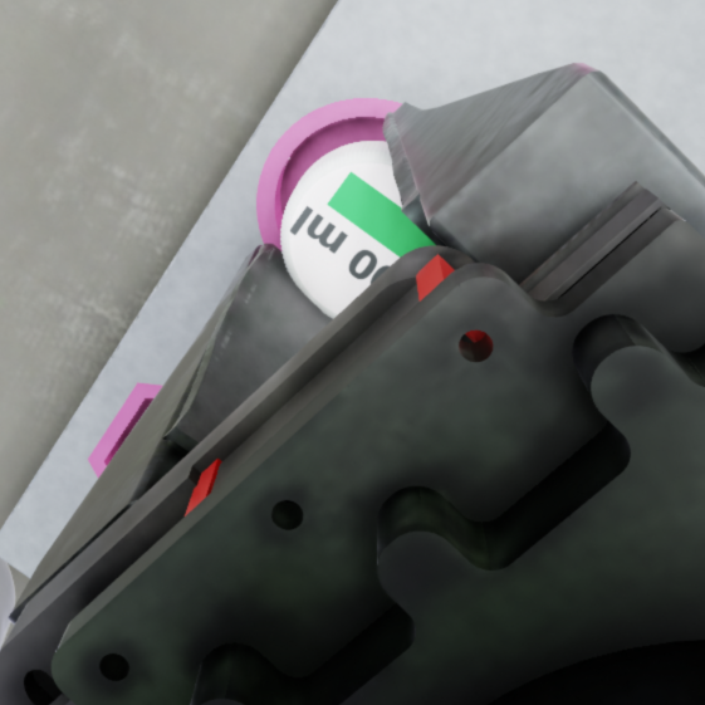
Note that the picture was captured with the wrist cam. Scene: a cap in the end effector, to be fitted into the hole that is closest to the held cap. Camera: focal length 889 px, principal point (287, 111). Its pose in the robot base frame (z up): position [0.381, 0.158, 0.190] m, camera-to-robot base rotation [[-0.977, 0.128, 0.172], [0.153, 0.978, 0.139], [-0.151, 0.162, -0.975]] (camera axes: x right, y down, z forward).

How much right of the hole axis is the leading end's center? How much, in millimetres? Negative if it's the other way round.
2
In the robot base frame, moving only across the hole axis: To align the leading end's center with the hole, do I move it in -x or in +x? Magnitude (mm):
+x, 2 mm
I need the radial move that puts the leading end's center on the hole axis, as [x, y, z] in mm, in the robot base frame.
[2.0, -0.6, 0.0]
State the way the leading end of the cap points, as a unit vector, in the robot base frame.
[0.01, 0.07, -1.00]
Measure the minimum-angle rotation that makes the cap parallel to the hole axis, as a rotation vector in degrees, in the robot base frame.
[-4, 0, 0]
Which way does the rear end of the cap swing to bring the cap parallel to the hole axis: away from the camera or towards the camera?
Away
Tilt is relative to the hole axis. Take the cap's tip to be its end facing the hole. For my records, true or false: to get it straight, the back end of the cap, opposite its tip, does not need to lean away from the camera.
False
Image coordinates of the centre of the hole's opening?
(366, 209)
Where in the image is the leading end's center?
(374, 227)
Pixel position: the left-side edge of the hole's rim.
(276, 188)
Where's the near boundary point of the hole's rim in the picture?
(386, 119)
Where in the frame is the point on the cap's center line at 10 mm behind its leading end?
(370, 239)
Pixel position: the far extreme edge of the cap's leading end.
(356, 309)
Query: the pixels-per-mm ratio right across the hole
5.0
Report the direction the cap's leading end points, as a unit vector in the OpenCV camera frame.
[0.15, -0.10, 0.98]
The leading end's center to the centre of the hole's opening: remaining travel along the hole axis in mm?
11 mm
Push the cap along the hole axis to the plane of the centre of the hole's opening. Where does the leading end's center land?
(377, 210)
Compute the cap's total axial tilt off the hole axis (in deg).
4°
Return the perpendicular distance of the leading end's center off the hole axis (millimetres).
2 mm
